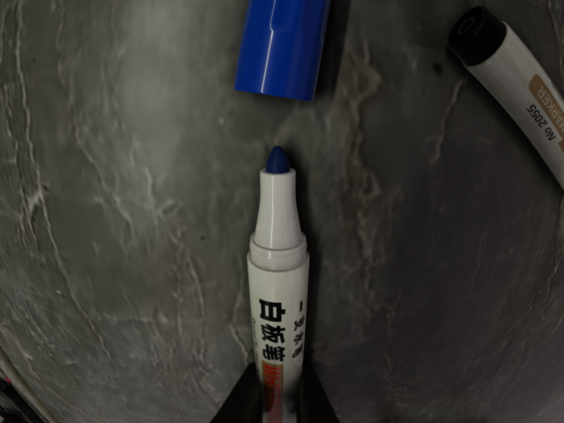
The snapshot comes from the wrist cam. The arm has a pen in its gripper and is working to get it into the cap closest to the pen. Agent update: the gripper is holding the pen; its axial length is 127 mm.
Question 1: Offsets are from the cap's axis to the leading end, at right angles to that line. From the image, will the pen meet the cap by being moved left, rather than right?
Yes

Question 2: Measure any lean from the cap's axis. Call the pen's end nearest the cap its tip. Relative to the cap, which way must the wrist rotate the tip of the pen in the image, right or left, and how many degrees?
Right, 9 degrees
